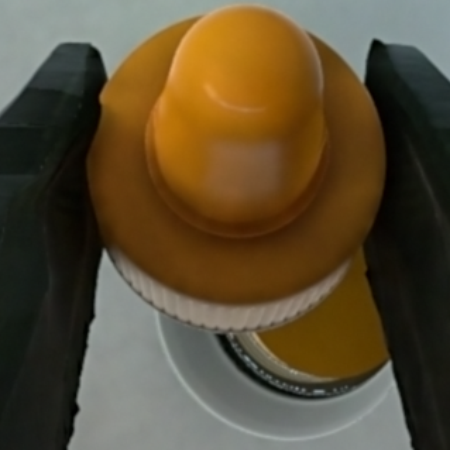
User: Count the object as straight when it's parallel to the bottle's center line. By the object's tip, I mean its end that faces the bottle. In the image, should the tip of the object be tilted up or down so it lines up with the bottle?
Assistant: up
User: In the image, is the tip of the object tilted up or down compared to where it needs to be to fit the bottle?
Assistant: down
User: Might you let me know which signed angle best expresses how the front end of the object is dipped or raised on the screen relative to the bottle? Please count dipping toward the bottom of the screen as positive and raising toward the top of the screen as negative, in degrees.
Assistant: +5°
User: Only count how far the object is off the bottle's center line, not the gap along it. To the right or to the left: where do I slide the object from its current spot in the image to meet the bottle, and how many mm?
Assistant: To the right, 15.5 mm
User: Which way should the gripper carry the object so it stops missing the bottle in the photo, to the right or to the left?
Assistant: It should carry it to the right.
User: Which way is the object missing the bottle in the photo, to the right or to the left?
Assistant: It's missing it to the left.
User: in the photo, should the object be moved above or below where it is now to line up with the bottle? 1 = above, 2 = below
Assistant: 2
